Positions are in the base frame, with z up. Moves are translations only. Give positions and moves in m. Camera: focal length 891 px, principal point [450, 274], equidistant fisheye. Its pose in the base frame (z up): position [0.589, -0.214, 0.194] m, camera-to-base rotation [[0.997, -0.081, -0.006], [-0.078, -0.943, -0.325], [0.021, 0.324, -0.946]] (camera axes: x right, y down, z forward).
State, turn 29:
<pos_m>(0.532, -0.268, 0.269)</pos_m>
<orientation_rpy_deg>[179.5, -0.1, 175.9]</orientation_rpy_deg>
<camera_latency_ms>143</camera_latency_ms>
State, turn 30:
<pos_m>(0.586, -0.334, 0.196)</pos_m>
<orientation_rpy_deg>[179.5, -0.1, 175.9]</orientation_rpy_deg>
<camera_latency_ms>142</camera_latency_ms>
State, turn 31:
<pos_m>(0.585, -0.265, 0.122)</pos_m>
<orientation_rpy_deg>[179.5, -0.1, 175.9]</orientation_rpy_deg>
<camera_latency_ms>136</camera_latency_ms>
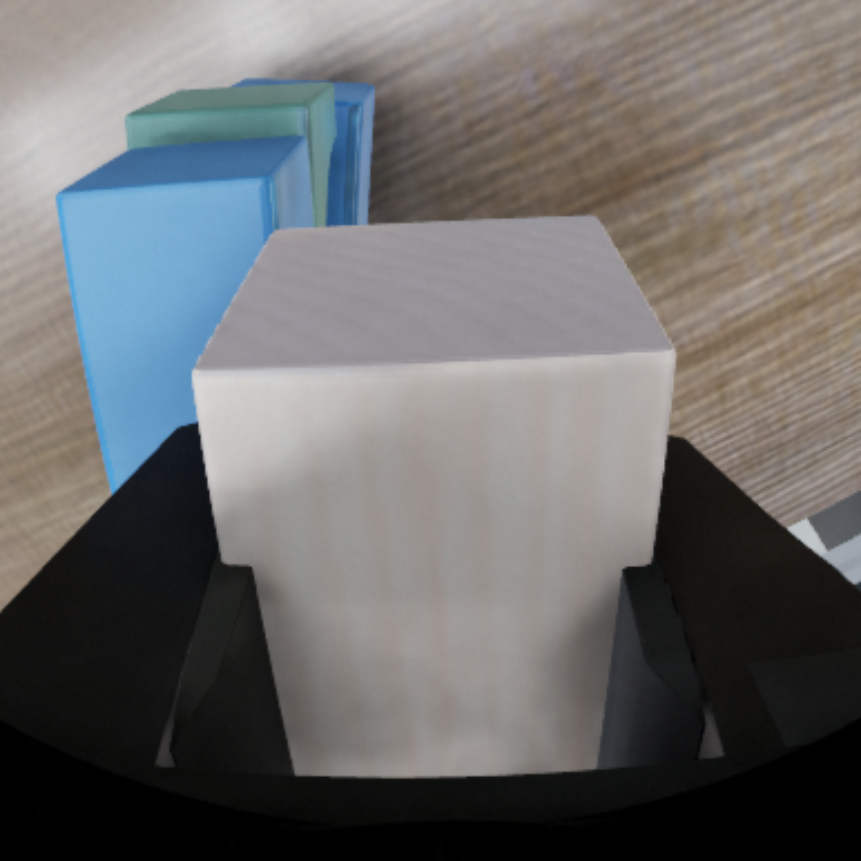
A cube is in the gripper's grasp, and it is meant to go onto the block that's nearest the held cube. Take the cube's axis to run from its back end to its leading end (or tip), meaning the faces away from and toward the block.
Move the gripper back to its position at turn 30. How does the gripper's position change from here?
(0.001, -0.069, 0.074)

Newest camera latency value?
136 ms

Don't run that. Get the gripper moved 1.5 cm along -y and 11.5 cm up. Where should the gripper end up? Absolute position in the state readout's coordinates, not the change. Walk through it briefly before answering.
Now at (0.585, -0.265, 0.122)
Move by (0.000, -0.015, 0.115)
x: 0.585 + 0.000 = 0.585
y: -0.265 - 0.015 = -0.280
z: 0.122 + 0.115 = 0.237
Answer: (0.585, -0.280, 0.237)
